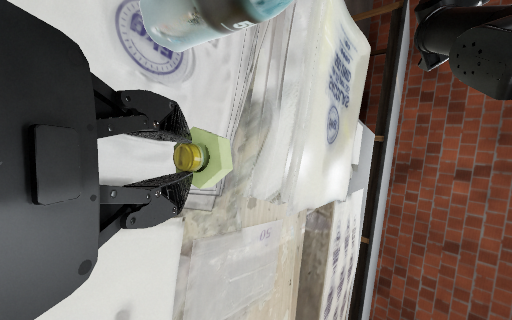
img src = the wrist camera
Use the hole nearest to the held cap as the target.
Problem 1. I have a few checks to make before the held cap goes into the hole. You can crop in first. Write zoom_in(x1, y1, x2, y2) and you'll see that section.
zoom_in(120, 120, 220, 220)
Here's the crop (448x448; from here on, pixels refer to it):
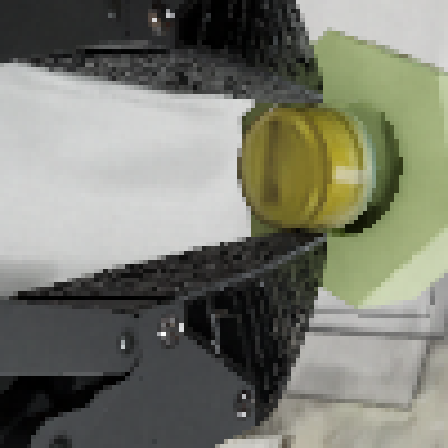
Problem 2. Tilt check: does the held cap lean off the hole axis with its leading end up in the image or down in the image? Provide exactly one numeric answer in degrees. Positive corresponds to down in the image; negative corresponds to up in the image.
-4
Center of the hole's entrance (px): [341, 166]
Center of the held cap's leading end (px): [327, 167]
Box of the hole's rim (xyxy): [284, 96, 401, 237]
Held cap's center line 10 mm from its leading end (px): [294, 168]
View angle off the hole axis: 37 degrees
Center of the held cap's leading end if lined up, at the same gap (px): [333, 166]
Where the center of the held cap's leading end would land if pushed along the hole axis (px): [335, 168]
